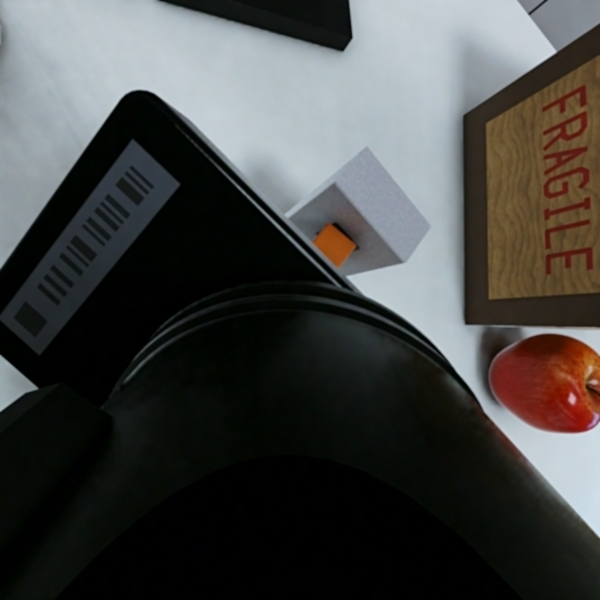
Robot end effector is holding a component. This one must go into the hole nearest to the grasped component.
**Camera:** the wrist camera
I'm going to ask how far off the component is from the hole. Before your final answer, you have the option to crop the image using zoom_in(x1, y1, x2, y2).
zoom_in(290, 190, 390, 290)
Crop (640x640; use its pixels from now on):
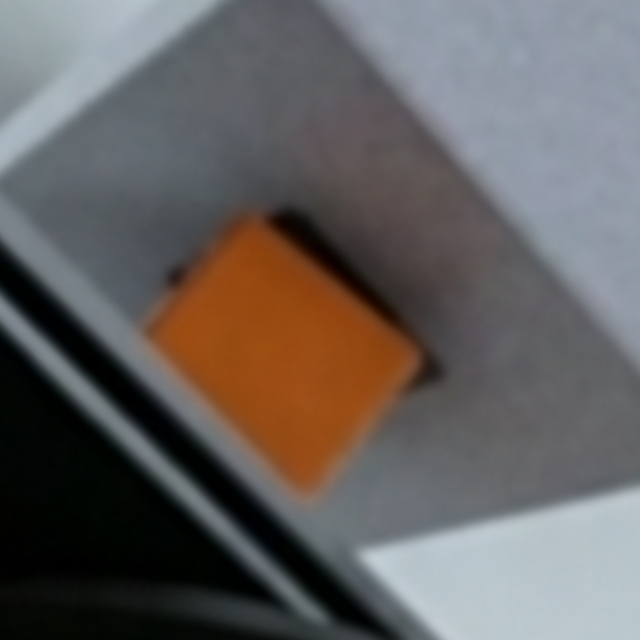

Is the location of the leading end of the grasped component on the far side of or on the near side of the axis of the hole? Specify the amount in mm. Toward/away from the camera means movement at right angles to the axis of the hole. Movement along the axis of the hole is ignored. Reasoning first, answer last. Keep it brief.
Leading end at (297, 330), hole at (299, 324)
Gap along the axis ≈ 2.3 mm
Pushed straight in, it lands at (314, 309)
Its miss has a component of 20.8 px to the near side
Scale that way ≈ 7.07 px/mm
Offset = 20.8 / 7.07 = 2.9 mm
Final answer: 2.9 mm to the near side

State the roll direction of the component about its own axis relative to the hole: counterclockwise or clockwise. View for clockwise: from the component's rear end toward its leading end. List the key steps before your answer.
Across its leading end, its midline runs from (211, 260) to (382, 400)
Matched to the hole, that would run from (222, 251) to (369, 408)
So it's rolled about 15° counterclockwise
Final answer: Counterclockwise
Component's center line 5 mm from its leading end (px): (257, 379)
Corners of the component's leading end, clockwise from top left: (249, 200), (431, 350), (338, 445), (178, 313)
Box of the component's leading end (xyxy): [178, 200, 431, 445]
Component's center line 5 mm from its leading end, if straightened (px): (258, 378)
